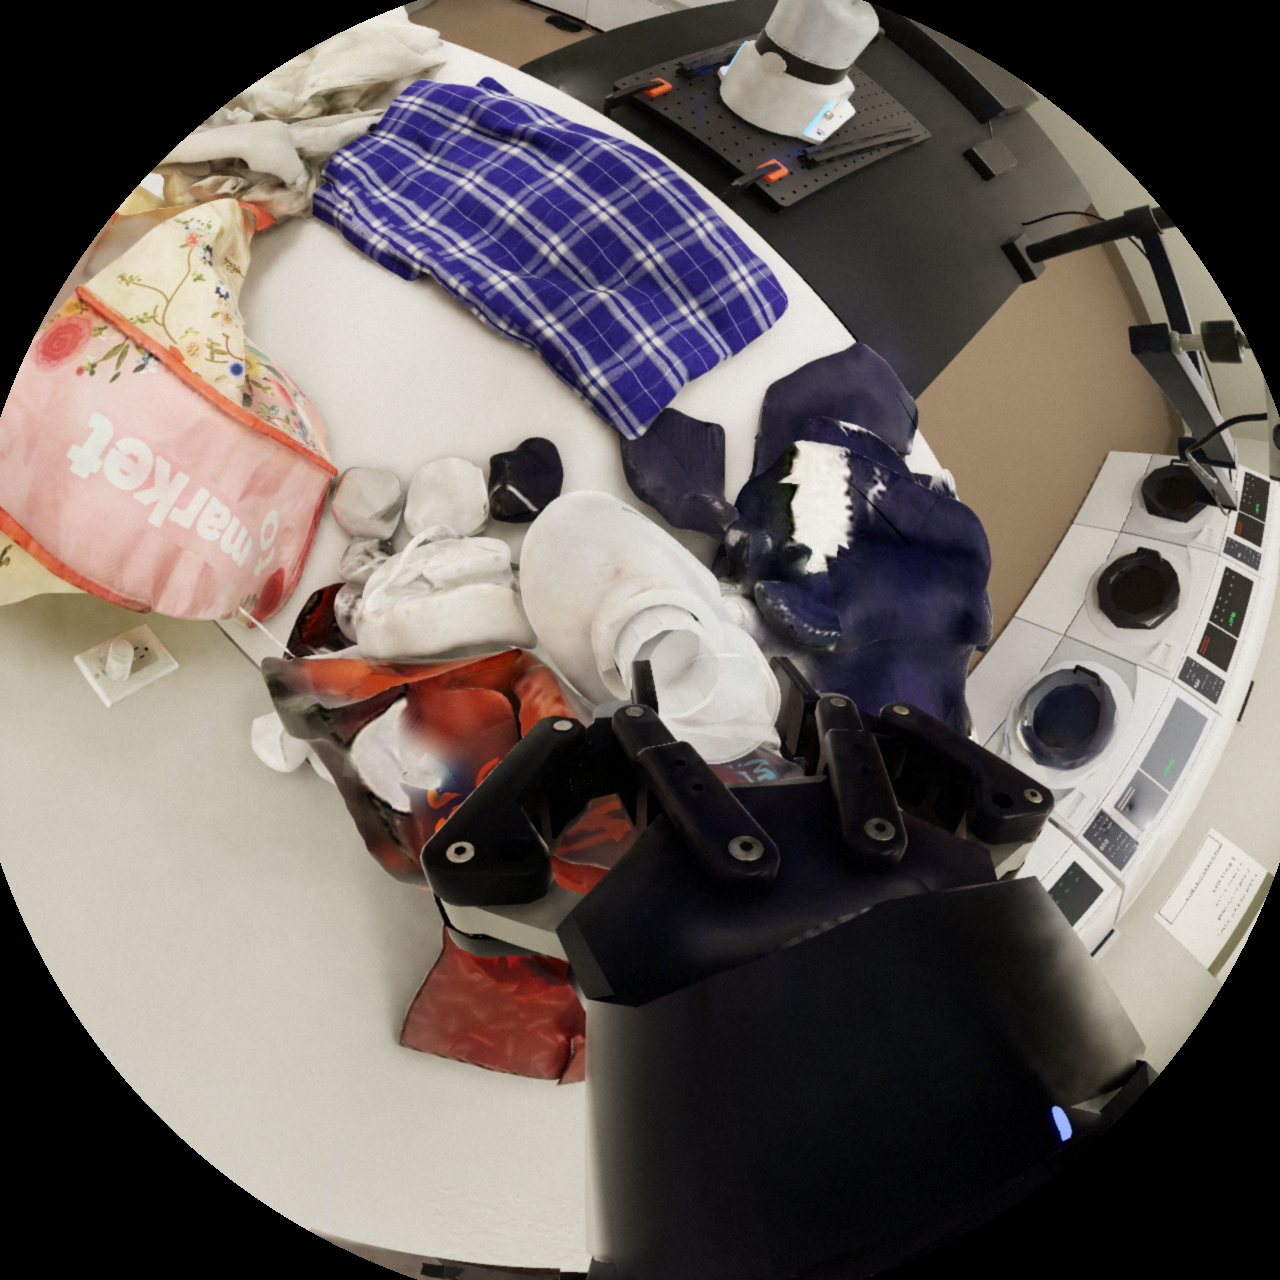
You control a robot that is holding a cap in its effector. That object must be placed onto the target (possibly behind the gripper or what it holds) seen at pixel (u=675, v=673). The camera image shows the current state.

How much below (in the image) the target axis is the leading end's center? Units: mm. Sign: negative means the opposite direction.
-0.7
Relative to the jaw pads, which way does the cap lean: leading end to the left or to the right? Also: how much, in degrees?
0 deg
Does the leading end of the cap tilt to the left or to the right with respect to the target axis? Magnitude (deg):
Right, 6 deg
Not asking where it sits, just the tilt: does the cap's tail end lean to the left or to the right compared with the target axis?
Left
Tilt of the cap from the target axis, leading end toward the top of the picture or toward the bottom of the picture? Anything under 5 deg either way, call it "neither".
neither
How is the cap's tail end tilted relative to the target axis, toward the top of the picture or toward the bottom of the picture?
Down
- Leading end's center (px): (705, 677)
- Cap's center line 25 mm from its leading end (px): (718, 710)
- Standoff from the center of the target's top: 8.2 mm
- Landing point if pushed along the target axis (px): (700, 670)
